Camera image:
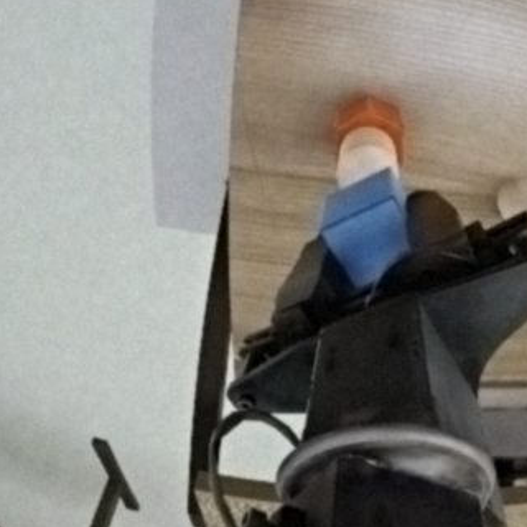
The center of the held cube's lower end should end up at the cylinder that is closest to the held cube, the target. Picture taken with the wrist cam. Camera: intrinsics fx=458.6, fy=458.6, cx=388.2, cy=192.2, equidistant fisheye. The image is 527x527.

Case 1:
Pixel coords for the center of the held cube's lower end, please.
x=372, y=209
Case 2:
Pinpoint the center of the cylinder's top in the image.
x=367, y=175
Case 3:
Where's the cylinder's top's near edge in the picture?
x=366, y=145
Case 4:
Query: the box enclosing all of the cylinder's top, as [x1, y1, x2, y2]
[336, 145, 398, 203]
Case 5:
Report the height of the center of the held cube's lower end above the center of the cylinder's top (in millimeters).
30 mm
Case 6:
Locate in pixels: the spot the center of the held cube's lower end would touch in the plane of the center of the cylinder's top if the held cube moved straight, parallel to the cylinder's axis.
x=371, y=180
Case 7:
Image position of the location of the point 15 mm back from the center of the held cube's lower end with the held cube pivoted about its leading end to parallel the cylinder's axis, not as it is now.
x=373, y=227
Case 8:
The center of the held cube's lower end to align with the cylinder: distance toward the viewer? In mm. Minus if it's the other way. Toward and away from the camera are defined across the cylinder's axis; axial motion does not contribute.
+3
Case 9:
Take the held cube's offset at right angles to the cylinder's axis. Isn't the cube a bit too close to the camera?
No
